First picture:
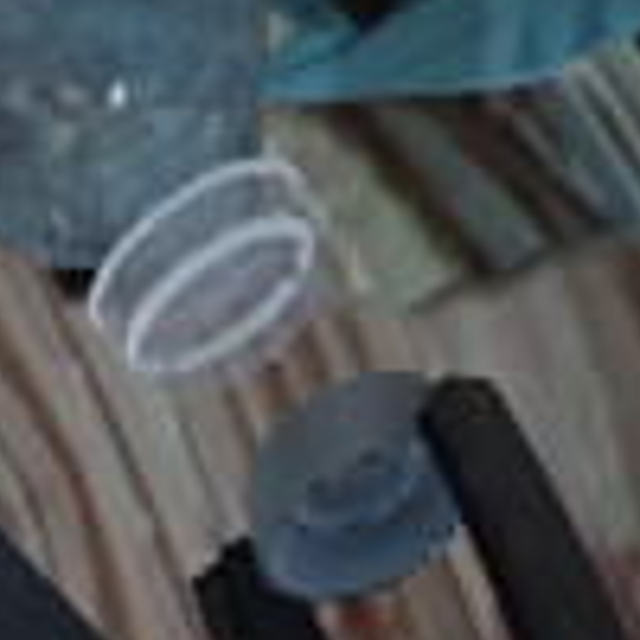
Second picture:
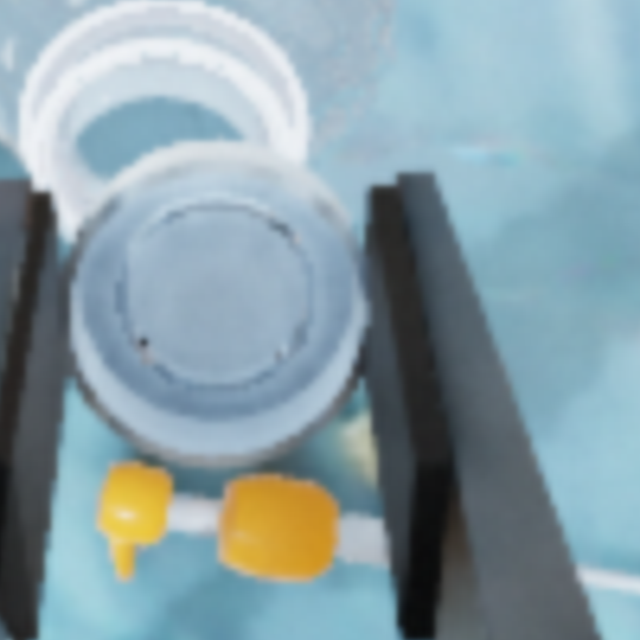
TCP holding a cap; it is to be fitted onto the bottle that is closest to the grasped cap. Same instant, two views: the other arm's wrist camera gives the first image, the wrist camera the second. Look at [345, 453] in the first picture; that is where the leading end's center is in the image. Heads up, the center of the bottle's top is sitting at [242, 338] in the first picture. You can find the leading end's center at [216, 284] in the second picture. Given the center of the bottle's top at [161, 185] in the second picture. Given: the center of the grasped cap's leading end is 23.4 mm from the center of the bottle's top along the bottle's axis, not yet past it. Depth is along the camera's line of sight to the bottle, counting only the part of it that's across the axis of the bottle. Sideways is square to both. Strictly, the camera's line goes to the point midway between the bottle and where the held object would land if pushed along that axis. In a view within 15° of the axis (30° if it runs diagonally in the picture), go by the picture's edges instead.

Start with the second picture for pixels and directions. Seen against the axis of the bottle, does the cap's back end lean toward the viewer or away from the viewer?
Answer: toward

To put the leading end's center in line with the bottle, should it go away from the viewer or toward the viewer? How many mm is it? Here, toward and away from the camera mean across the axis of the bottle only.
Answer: away, 0.6 mm

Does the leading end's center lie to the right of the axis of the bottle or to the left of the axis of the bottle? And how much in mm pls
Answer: right, 7.0 mm

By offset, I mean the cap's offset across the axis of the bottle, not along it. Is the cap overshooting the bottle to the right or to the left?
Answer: right
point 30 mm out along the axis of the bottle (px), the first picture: [329, 525]
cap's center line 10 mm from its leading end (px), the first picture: [366, 515]
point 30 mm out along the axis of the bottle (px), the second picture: [153, 321]
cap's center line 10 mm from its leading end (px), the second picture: [216, 310]
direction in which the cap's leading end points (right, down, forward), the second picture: [0.00, -0.17, 0.99]
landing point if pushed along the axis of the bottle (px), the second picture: [215, 183]
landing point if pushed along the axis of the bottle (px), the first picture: [274, 308]
